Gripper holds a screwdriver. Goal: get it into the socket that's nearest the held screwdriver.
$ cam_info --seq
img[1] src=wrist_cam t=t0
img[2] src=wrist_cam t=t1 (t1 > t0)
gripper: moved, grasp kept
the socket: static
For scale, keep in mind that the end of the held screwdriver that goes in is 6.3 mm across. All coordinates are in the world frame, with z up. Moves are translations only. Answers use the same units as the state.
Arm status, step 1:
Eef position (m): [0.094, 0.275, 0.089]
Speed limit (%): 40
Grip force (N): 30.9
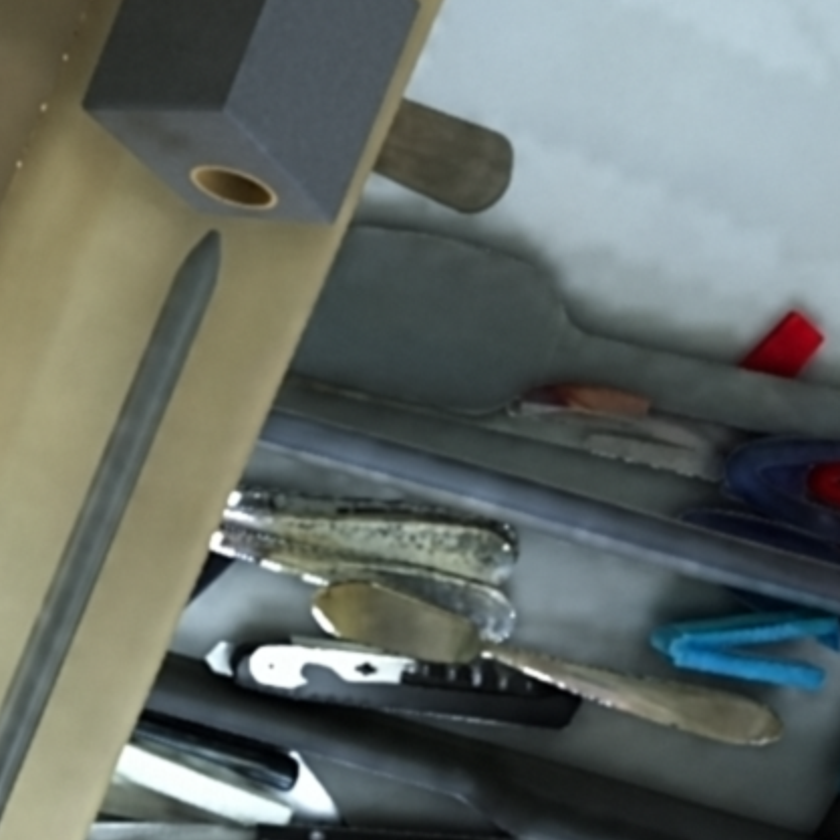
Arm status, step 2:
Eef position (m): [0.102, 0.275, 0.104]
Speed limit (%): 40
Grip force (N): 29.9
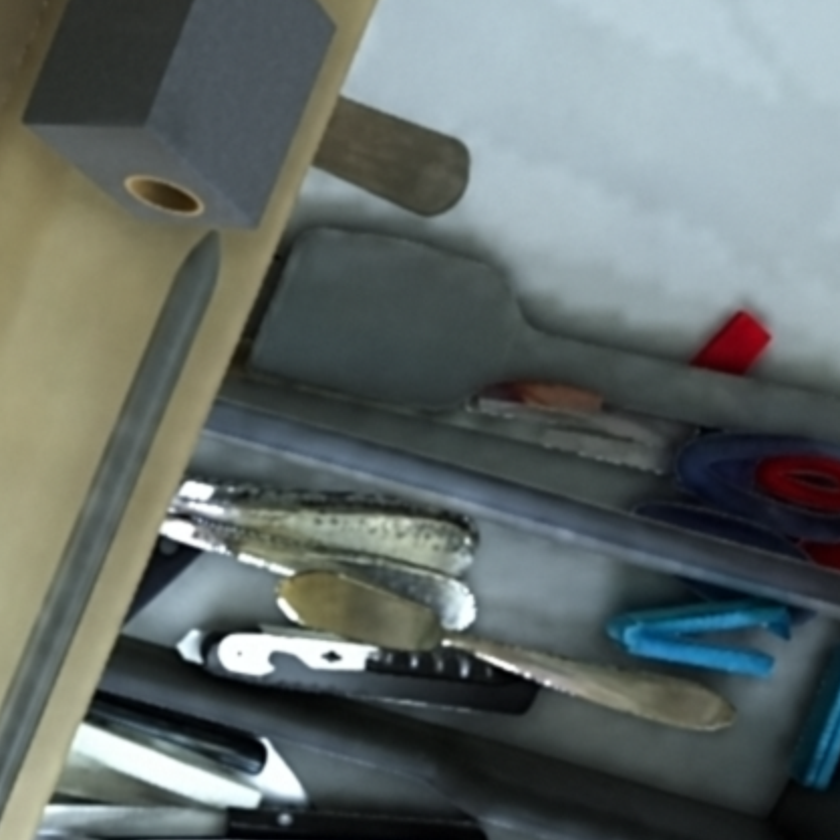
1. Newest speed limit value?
40%
